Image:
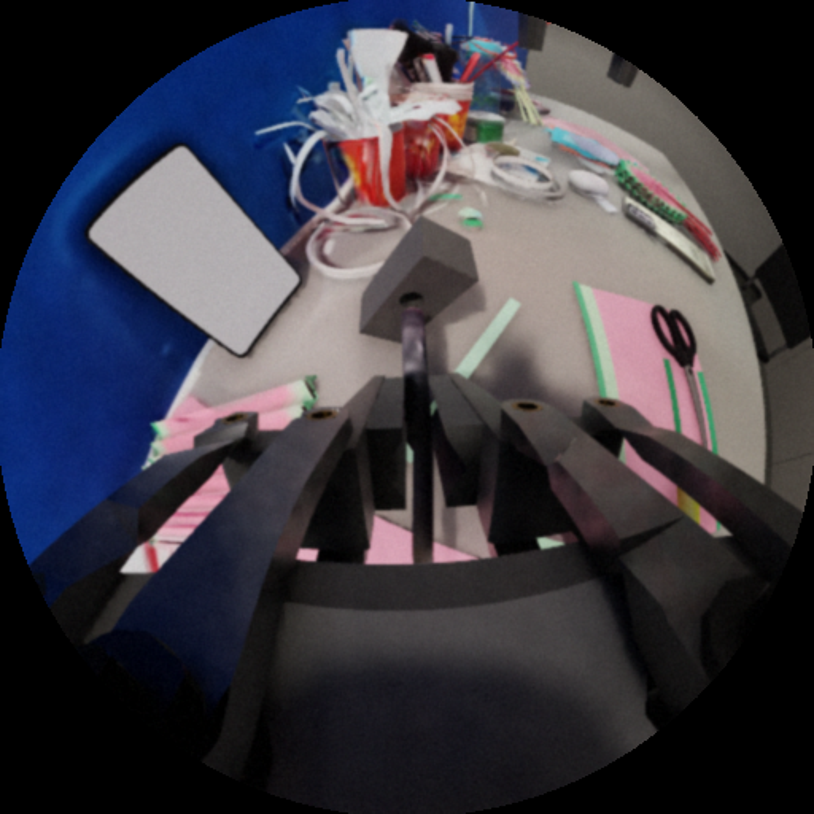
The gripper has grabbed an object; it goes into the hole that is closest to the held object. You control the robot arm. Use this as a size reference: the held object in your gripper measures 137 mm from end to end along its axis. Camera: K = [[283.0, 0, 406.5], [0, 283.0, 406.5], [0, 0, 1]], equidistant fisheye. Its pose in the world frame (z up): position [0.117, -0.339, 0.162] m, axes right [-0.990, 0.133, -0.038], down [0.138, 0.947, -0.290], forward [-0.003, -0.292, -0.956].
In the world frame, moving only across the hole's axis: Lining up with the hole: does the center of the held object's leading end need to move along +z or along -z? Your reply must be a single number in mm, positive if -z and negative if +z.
0
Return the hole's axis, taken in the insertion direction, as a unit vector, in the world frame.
[-0.12, -0.99, 0.00]
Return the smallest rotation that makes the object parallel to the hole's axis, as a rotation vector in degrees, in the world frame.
[-1, 0, -1]
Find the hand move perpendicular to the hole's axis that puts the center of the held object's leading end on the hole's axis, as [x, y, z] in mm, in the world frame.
[0.0, 0.0, 0.2]
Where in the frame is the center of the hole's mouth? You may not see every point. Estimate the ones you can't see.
(412, 300)
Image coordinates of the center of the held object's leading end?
(412, 312)
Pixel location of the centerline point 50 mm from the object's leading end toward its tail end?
(416, 411)
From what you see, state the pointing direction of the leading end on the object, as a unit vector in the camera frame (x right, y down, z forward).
[-0.03, -0.95, 0.31]
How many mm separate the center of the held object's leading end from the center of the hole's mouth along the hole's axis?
7 mm
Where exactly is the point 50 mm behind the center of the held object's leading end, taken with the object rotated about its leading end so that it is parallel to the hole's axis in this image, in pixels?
(415, 412)
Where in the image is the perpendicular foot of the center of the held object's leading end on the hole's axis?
(412, 311)
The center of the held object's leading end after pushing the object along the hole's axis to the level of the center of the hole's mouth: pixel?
(412, 300)
